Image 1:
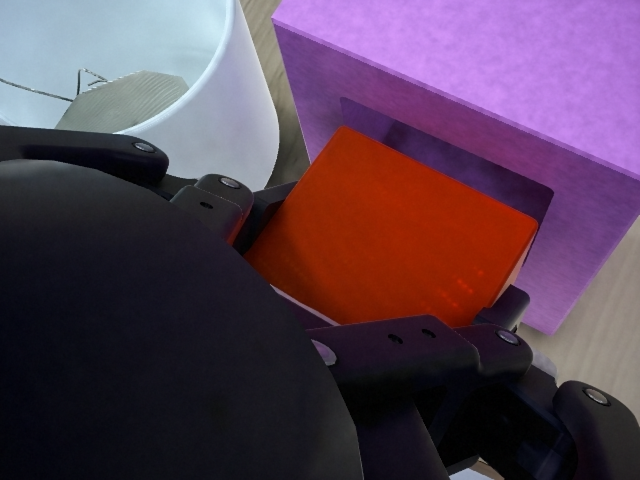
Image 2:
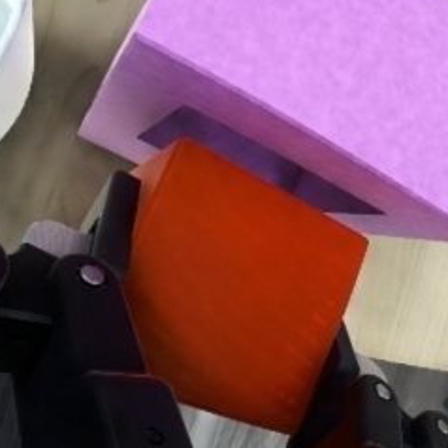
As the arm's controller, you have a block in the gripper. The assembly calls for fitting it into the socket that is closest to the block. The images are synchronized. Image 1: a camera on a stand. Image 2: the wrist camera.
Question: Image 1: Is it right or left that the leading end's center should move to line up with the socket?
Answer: Left

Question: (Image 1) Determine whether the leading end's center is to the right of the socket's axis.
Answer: Yes

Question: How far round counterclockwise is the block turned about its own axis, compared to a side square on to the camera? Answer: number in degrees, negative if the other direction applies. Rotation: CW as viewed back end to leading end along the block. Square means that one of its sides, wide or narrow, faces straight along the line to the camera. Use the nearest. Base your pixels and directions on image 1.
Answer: +11

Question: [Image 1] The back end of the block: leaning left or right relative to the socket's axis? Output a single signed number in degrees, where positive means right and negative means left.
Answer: -3

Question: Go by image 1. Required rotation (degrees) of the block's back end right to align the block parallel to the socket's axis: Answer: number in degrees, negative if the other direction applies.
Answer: +3

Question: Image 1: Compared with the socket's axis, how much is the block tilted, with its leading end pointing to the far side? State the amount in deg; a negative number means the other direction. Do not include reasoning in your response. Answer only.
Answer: +6

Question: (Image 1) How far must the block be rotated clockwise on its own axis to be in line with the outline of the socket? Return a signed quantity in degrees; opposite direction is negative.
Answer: 0

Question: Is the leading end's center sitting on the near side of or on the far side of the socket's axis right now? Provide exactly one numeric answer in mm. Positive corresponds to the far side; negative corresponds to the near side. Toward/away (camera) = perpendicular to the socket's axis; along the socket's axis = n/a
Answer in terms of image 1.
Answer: +2

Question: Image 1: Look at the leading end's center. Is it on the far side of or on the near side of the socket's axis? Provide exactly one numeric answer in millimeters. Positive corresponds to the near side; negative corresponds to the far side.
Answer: -2
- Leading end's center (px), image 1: [430, 218]
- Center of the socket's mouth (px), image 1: [438, 189]
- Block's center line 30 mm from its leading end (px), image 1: [371, 311]
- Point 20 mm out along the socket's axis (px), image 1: [402, 253]
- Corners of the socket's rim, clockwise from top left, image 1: [339, 93], [555, 190], [522, 268], [354, 188]
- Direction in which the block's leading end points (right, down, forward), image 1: [0.54, -0.77, 0.34]
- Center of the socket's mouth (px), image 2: [247, 171]
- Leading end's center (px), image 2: [238, 199]
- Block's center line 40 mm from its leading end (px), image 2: [179, 342]
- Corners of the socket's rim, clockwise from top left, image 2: [134, 137], [185, 103], [389, 215], [283, 210]
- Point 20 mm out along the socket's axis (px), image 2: [217, 241]
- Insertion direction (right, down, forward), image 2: [0.38, -0.91, 0.16]
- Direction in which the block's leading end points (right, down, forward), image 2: [0.37, -0.89, 0.27]
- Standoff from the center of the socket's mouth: 7 mm
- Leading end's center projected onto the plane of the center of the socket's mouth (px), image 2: [248, 174]
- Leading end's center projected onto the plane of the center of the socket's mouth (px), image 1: [444, 195]

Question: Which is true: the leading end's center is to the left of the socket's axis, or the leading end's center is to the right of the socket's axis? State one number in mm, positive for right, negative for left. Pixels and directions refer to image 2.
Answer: +1

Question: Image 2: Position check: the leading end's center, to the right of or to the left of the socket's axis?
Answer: Right
